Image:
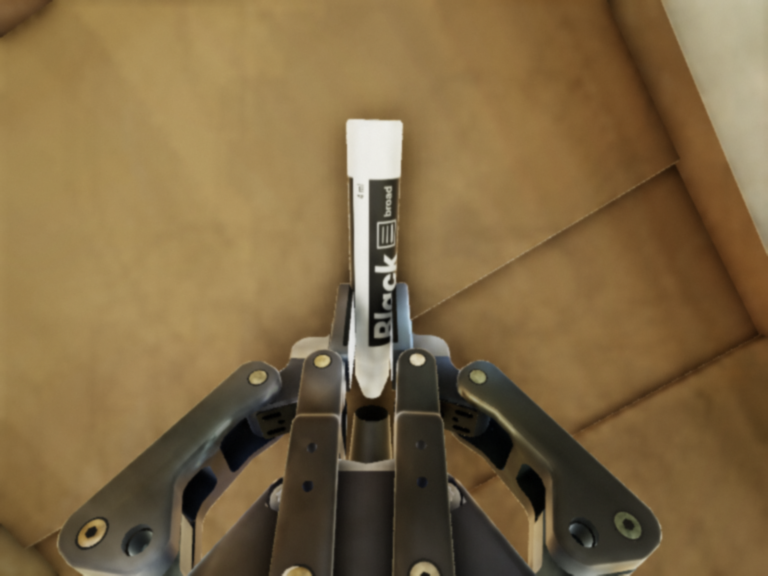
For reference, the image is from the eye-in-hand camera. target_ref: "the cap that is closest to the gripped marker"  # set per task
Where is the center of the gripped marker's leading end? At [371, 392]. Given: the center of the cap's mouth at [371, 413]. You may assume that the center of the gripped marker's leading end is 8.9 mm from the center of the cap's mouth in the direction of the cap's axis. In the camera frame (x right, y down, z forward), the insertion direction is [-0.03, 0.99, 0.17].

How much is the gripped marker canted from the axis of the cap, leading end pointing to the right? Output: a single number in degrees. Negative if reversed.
1
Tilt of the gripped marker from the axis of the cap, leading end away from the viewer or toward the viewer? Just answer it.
Away
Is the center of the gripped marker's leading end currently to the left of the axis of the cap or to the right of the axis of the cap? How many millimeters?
0.1 mm left
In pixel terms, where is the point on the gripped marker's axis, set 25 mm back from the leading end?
[372, 342]
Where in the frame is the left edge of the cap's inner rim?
[354, 413]
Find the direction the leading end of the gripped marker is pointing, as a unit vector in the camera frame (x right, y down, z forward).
[-0.02, 0.92, 0.40]
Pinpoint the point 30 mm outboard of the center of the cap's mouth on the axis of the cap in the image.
[373, 347]
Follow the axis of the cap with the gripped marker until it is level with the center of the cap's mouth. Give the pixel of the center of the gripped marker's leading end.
[371, 411]
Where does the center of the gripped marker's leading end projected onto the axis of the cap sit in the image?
[372, 394]
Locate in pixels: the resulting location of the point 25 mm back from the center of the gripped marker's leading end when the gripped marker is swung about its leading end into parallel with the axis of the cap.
[373, 337]
